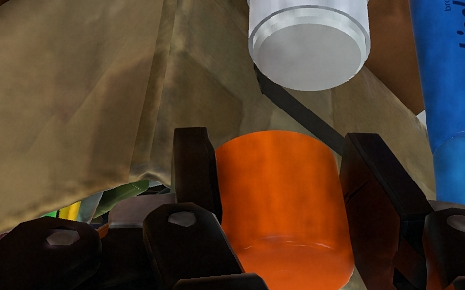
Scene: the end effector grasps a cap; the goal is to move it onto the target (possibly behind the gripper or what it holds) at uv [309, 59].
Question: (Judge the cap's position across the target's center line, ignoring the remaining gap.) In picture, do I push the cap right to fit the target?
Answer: Yes
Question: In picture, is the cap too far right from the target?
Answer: No
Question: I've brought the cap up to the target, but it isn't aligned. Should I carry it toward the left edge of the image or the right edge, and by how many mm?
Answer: The right edge, 8.0 mm
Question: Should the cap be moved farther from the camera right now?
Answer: No
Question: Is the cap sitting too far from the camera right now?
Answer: Yes
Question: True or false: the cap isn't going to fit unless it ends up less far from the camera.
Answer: True
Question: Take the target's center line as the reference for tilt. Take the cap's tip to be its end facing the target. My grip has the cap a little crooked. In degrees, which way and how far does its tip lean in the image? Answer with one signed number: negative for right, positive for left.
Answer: 6°
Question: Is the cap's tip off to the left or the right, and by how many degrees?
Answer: The left, 6°
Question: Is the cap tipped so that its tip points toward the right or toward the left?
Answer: Its tip points toward the left.
